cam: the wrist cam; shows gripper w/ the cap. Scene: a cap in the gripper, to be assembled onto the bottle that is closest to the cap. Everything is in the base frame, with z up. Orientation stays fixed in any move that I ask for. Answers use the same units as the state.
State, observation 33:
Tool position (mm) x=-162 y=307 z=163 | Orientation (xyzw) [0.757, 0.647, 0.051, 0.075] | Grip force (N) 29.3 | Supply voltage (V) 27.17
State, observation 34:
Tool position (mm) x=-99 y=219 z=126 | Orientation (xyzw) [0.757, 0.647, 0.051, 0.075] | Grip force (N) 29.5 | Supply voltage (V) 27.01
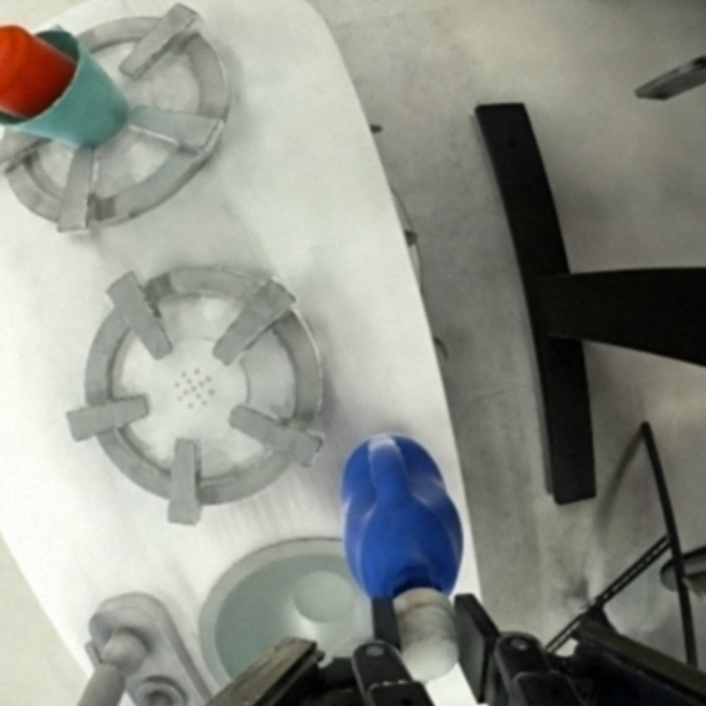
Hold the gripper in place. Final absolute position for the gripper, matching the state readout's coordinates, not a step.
x=-99 y=219 z=126
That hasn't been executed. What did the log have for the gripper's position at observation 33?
x=-162 y=307 z=163
